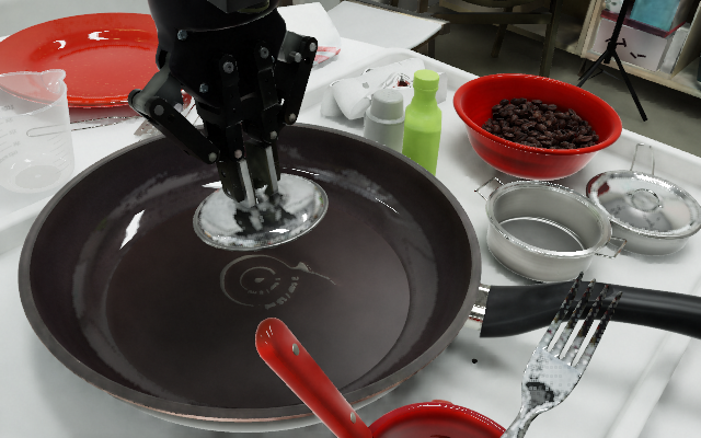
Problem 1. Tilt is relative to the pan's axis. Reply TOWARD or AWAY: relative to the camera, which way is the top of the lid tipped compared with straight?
AWAY
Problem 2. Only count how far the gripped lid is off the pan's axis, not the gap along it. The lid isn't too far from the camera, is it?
Yes, it is.
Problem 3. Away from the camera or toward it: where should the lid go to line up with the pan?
Toward it
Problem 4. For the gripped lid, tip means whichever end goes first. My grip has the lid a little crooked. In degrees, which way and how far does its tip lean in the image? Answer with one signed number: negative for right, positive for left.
-9°
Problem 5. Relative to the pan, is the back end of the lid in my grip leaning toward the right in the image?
No
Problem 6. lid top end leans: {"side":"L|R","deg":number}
{"side":"L","deg":9}
